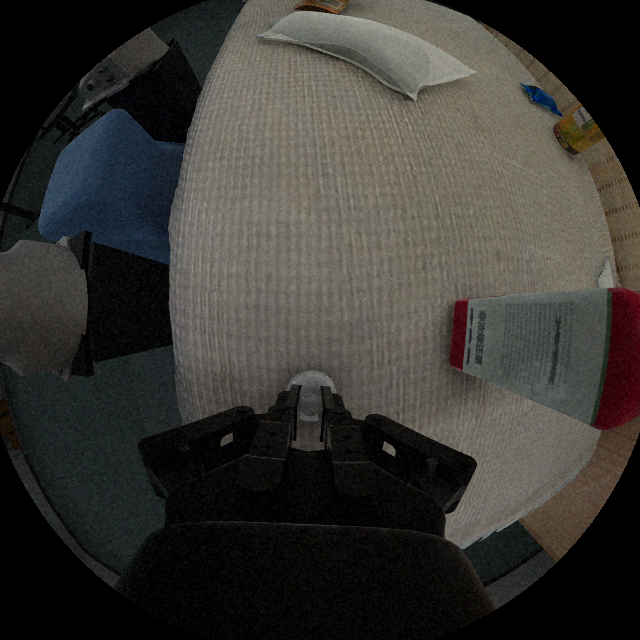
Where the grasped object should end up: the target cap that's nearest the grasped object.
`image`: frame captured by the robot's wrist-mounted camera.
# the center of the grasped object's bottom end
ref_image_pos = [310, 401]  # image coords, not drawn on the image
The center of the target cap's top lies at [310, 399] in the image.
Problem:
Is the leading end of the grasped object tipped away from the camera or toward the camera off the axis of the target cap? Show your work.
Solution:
If it were straight, the grasped object would be seen about 22° from end-on
It's seen about 31° from end-on
Its back end leans 31 - 22 = 9° away from the camera, so its leading end points toward the camera
Final answer: toward
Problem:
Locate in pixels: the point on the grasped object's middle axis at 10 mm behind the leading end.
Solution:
[309, 409]
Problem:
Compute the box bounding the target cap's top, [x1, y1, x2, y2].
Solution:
[285, 375, 336, 421]
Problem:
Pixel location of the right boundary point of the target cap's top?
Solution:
[336, 401]
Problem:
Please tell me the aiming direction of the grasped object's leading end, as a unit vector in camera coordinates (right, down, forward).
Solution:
[0.00, -0.19, 0.98]
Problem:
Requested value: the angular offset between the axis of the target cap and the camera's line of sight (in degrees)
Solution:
21
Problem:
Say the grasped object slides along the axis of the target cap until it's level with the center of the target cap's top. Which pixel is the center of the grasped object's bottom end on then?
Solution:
[310, 399]
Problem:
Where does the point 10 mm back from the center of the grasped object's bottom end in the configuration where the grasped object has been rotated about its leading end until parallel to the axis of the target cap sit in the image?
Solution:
[309, 407]
